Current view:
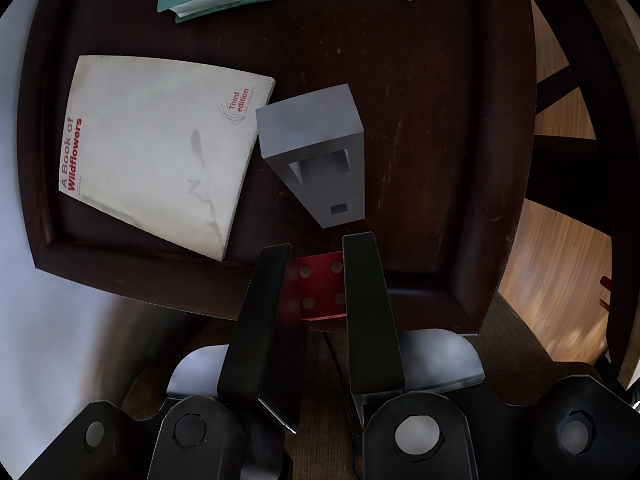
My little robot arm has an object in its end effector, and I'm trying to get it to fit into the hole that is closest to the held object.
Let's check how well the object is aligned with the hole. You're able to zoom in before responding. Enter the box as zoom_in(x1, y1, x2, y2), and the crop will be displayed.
zoom_in(180, 120, 470, 410)
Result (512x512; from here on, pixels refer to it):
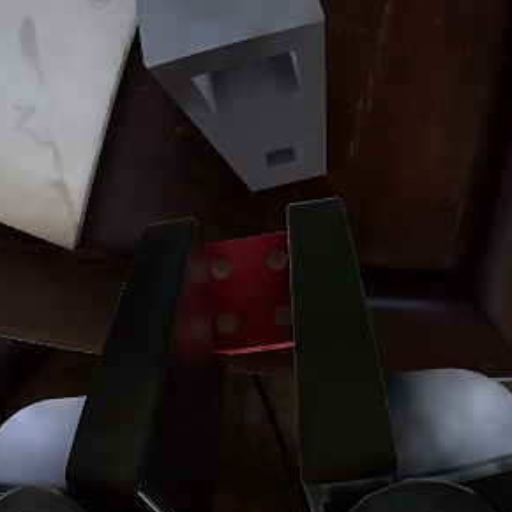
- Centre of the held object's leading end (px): (253, 249)
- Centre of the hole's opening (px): (250, 84)
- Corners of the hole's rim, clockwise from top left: (191, 78), (295, 50), (301, 91), (215, 113)
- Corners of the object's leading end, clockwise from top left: (191, 245), (298, 227), (305, 252), (217, 266)
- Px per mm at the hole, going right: 6.2
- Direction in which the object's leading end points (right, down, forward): [-0.12, -0.94, 0.33]
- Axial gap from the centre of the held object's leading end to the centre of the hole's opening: 26 mm
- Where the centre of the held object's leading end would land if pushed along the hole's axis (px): (219, 90)
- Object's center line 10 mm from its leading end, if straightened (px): (267, 315)
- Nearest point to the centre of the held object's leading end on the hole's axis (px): (287, 242)
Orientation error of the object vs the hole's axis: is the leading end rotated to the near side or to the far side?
Far side
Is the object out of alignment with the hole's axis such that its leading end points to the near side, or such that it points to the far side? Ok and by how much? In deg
Far side, 10°
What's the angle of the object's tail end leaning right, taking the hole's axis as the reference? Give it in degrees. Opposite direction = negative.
-4
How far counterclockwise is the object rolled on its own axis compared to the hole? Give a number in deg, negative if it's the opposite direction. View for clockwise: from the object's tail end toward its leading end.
-1
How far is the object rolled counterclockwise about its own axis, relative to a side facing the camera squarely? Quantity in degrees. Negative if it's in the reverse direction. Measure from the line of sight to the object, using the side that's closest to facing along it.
8
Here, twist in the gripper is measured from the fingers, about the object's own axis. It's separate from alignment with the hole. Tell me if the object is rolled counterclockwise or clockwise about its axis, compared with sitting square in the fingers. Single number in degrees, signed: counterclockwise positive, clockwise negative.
0
